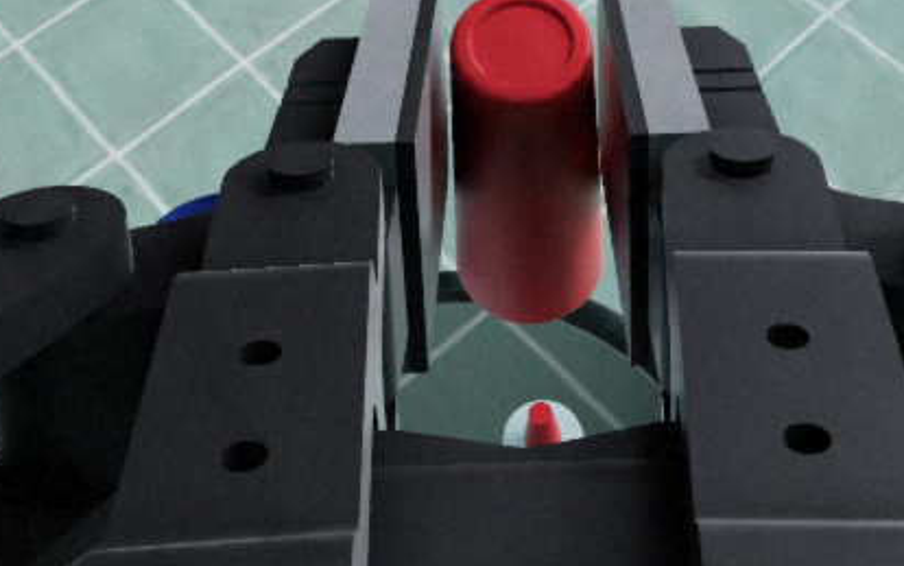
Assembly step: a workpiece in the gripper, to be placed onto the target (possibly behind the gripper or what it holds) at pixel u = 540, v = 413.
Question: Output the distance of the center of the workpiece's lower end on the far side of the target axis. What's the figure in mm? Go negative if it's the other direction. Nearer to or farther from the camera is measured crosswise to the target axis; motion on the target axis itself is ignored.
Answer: 8
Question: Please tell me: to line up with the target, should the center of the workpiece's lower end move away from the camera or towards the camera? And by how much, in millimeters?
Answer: Towards, 8 mm
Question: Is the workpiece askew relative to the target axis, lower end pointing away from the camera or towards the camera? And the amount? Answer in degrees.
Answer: Away, 4°
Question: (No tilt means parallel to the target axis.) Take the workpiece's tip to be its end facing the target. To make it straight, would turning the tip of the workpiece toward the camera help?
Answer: Yes
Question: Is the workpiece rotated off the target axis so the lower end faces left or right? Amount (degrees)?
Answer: Left, 1°
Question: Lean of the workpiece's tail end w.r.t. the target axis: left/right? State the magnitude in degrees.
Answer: Right, 1°
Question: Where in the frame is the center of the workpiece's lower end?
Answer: (530, 255)
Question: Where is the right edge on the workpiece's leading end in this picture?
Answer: (603, 249)
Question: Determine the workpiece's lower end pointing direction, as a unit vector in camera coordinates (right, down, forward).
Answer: [0.02, 0.60, 0.80]
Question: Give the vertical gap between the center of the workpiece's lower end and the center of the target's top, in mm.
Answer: 24 mm
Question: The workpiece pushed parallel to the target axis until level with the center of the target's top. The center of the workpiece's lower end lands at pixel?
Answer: (538, 351)
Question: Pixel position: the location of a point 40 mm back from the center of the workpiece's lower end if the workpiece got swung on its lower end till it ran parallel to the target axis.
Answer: (510, 42)
